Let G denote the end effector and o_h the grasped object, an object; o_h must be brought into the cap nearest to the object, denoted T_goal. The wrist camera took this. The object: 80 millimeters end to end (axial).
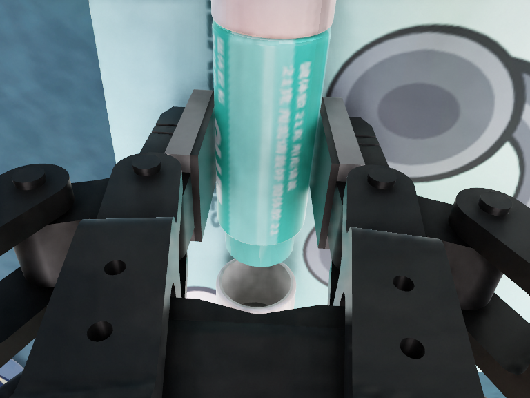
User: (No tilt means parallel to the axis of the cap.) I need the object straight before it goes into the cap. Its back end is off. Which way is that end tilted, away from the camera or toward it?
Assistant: Toward the camera.

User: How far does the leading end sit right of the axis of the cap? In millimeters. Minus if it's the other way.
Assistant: +1

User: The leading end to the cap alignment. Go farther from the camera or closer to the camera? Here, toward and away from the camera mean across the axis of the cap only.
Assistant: closer

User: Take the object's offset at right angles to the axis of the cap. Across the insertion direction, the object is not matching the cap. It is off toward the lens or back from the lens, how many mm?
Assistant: Back from the lens, 2 mm.

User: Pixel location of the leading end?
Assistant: (259, 241)

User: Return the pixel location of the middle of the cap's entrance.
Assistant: (256, 280)

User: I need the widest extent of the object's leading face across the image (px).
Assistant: 68

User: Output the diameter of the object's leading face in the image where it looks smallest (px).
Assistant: 48

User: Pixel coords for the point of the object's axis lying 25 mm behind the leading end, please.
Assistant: (263, 175)

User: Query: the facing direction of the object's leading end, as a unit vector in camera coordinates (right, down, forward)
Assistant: [-0.05, 0.78, 0.62]

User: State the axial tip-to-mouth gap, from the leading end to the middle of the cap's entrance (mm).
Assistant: 14

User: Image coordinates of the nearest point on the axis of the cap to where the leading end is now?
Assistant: (257, 246)

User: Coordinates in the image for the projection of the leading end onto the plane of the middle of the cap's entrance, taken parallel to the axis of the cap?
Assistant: (258, 275)

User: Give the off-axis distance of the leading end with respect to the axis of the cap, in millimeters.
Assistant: 2
